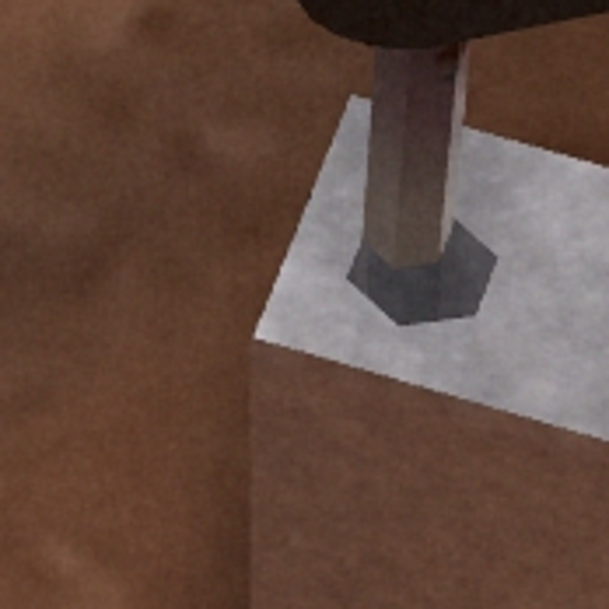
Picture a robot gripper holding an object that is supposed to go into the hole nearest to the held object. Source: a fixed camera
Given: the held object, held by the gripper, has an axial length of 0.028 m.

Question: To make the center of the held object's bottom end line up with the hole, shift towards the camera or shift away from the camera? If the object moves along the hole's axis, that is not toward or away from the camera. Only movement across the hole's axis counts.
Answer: Away

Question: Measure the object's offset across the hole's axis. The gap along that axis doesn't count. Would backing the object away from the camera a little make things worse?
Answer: No

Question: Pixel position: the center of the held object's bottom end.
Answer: (407, 232)

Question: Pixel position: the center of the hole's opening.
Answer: (422, 267)

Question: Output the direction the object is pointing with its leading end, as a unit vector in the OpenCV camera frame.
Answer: [-0.05, 0.52, 0.86]

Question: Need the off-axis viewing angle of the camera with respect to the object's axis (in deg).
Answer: 35°

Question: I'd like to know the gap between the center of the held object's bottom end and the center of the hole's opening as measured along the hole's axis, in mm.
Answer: 6.7 mm

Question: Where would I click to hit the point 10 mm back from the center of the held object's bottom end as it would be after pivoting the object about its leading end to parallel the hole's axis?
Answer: (413, 116)

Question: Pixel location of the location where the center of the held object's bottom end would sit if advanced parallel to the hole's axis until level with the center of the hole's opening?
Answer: (403, 305)

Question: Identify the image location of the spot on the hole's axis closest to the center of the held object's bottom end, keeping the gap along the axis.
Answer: (426, 194)
